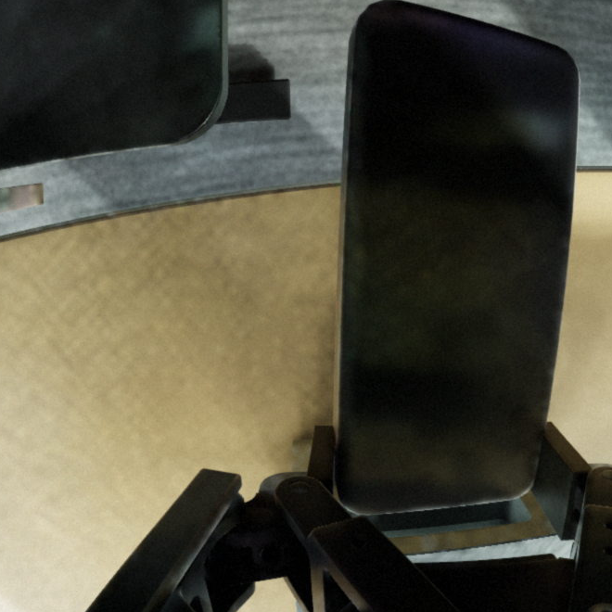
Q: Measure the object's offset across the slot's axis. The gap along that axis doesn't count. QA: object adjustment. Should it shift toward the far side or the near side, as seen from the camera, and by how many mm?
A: Far side, 13 mm
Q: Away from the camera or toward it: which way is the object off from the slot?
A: toward
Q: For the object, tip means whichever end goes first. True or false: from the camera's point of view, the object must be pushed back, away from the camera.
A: True
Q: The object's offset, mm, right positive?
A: -2 mm
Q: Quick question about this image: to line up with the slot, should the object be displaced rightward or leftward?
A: It should be displaced rightward.
